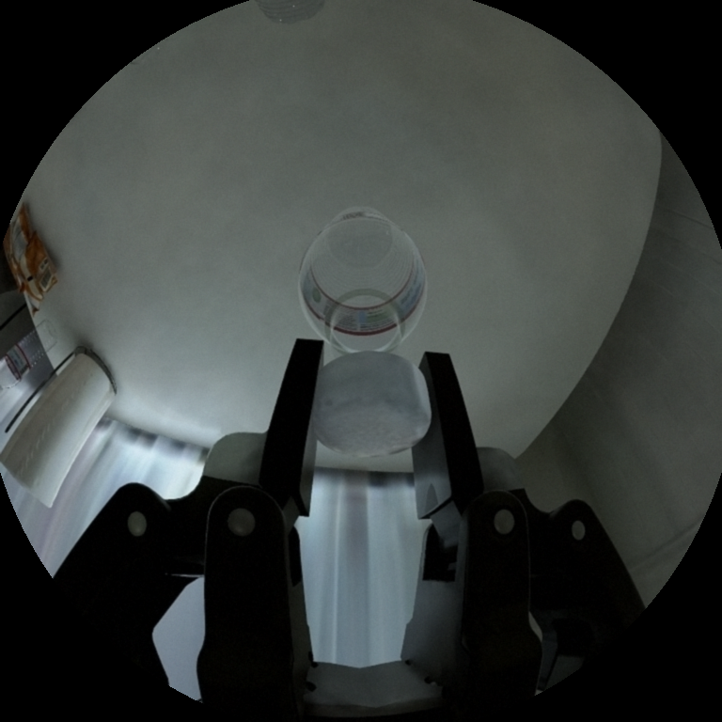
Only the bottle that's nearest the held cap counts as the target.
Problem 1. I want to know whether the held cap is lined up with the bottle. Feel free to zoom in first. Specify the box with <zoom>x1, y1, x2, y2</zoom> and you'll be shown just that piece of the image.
<zoom>280, 260, 510, 490</zoom>
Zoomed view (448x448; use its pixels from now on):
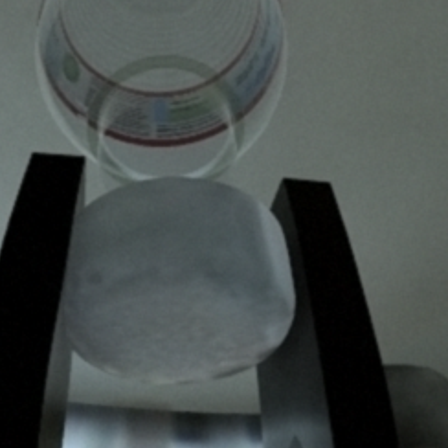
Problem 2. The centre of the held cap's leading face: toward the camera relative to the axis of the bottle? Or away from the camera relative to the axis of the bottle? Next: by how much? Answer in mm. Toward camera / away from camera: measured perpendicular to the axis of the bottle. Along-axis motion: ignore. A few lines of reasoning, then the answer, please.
Leading end at (174, 259), bottle at (167, 162)
Gap along the axis ≈ 20.2 mm
Pushed straight on, it lands at (169, 171)
Its miss has a component of 8.5 px away from the camera
Scale that way ≈ 5.28 px/mm
Offset = 8.5 / 5.28 = 1.6 mm
Answer: 1.6 mm away
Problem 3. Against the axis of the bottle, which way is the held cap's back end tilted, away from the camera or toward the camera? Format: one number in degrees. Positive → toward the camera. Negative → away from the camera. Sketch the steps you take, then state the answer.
If it were straight, the held cap would be seen about 44° from end-on
It's seen about 49° from end-on
Its back end leans 49 - 44 = 5° away from the camera, so its leading end points toward the camera
Answer: -5
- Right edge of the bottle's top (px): (238, 159)
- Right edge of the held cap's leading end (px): (284, 254)
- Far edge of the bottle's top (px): (170, 218)
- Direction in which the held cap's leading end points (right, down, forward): [0.00, -0.67, 0.74]
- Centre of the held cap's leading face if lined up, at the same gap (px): (171, 250)
